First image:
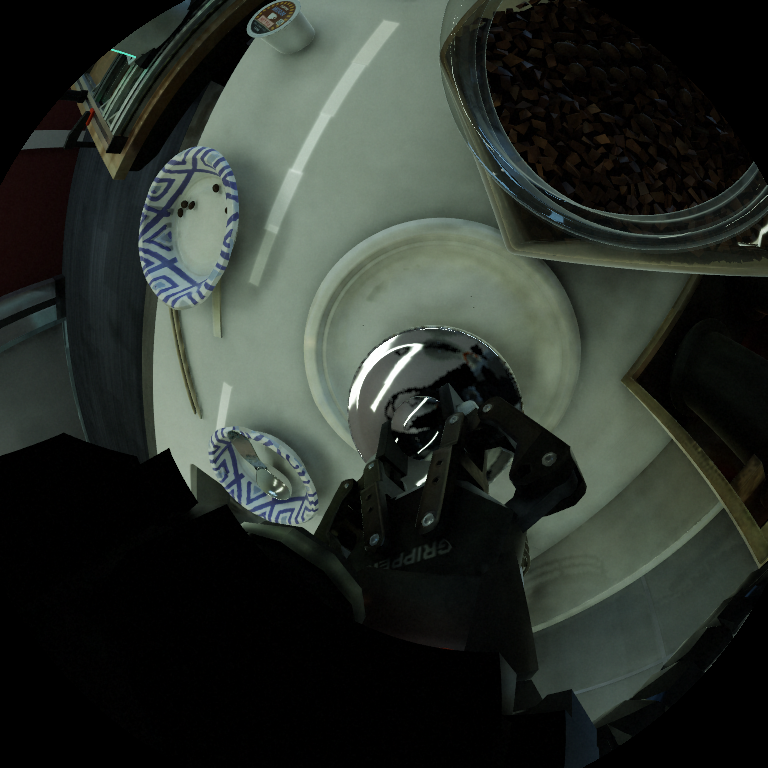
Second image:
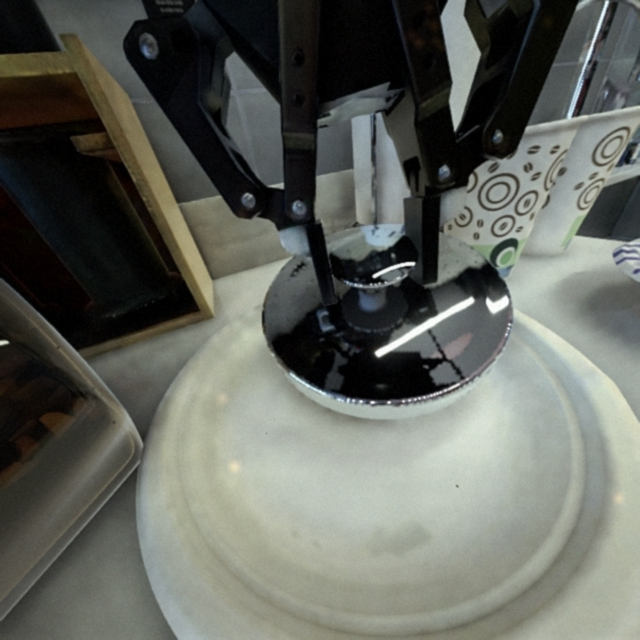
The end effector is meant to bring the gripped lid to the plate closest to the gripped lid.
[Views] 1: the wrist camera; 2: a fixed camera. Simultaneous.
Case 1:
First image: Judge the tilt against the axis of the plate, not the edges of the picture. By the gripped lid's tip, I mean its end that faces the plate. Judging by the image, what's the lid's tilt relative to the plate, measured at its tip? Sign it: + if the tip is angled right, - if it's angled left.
8.7°
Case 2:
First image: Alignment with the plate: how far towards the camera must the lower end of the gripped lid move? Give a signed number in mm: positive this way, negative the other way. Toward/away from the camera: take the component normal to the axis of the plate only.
25.8
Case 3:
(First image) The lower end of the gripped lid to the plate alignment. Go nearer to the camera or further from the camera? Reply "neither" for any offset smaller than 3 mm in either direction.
nearer
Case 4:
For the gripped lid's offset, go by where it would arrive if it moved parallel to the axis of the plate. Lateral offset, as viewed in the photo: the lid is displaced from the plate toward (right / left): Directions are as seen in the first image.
Left
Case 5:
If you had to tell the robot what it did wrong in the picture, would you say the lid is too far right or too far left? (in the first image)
I'd say it's too far left.
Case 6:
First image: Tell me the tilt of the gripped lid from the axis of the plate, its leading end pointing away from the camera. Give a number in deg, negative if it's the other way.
15.7
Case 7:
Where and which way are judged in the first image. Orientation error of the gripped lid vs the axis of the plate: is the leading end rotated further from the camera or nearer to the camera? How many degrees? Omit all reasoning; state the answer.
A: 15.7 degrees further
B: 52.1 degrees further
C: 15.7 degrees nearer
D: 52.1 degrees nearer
A
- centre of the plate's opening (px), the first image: (441, 371)
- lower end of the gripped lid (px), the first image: (434, 414)
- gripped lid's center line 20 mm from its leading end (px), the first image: (428, 421)
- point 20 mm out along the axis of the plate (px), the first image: (440, 383)
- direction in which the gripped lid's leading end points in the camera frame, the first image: [0.34, -0.15, 0.93]
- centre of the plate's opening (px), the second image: (349, 356)
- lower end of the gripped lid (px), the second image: (372, 306)
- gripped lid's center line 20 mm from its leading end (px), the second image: (371, 282)
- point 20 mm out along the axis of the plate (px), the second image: (346, 328)
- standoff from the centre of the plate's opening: 20.3 mm
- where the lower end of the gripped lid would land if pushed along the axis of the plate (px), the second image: (373, 332)
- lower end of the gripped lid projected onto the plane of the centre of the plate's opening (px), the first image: (435, 401)
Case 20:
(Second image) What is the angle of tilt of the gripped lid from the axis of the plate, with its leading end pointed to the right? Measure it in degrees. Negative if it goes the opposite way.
0.8
